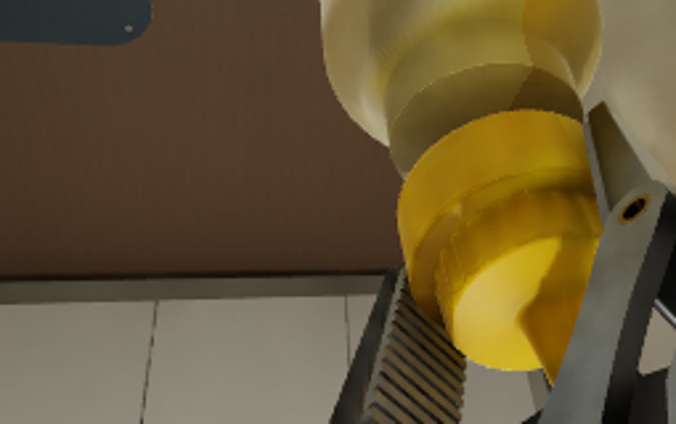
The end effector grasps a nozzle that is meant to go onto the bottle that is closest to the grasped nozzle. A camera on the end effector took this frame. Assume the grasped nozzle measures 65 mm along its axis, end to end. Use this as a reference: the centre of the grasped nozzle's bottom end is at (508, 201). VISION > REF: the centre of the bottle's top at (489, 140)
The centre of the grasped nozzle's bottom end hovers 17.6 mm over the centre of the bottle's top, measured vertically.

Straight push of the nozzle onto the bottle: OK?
No. Tilt the nozzle's tail end 4 deg left and 8 deg to the far side, pivoting on its leading end. Shift the nozzle 1.2 mm left and 3.8 mm to the near side. Then push it straight on.
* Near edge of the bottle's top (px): (471, 66)
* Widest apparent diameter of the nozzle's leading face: 224 px
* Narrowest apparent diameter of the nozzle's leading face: 163 px
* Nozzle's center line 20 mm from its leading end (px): (530, 260)
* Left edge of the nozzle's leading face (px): (400, 234)
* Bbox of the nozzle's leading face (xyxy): [396, 109, 614, 280]
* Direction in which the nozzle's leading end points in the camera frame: [-0.25, -0.62, 0.74]
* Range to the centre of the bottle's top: 19.5 cm
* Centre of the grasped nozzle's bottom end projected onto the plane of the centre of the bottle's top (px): (496, 149)
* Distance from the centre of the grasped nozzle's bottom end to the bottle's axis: 4.0 mm
